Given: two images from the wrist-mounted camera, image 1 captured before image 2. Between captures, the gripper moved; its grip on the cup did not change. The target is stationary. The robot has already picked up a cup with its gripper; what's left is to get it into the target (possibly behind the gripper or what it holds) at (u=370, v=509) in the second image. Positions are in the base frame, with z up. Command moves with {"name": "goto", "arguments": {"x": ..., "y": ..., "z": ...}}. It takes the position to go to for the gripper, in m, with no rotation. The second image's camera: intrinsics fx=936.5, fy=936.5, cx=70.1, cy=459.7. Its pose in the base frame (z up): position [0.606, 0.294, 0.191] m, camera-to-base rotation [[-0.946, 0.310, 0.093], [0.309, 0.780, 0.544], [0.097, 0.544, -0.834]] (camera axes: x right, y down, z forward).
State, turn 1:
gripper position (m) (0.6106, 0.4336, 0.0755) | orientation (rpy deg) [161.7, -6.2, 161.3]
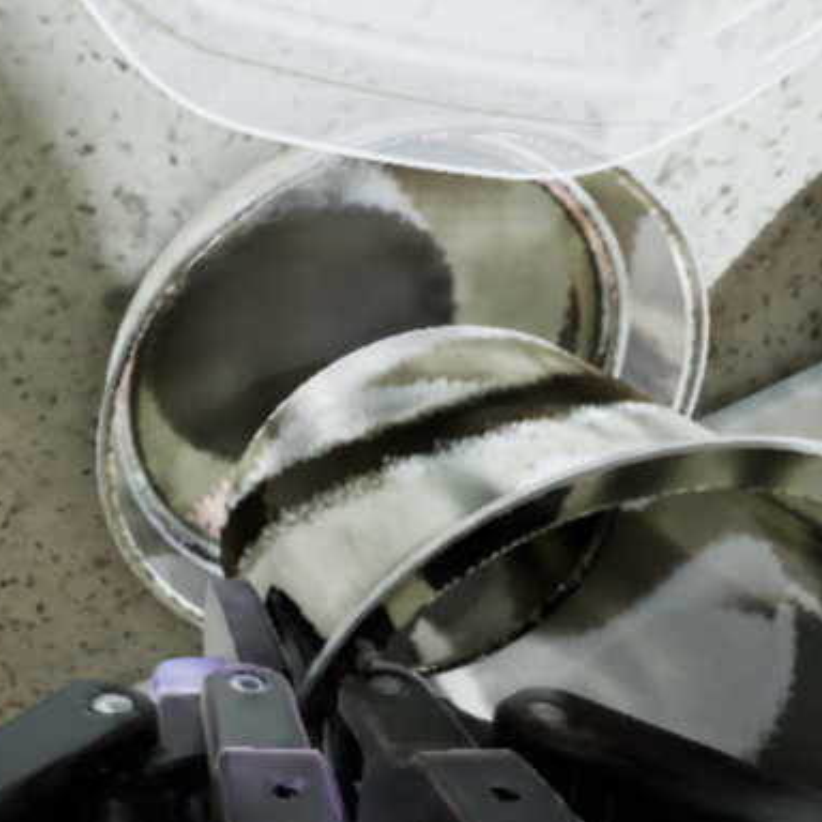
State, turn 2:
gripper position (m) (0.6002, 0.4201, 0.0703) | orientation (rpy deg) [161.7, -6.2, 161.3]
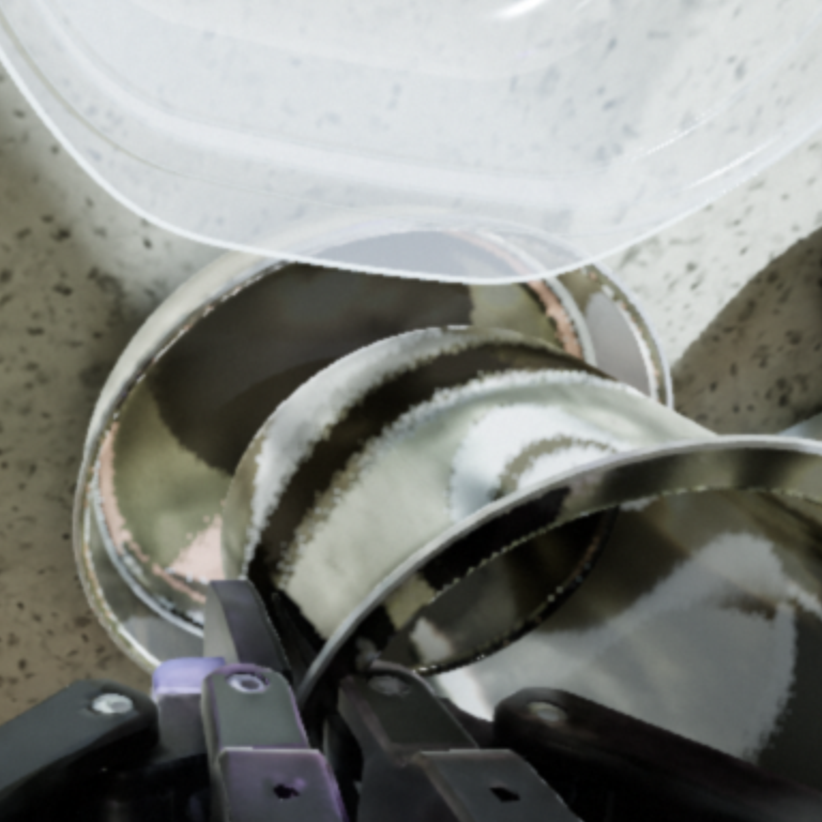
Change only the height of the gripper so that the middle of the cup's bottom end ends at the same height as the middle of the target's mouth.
{"name": "goto", "arguments": {"x": 0.6002, "y": 0.4201, "z": 0.0620}}
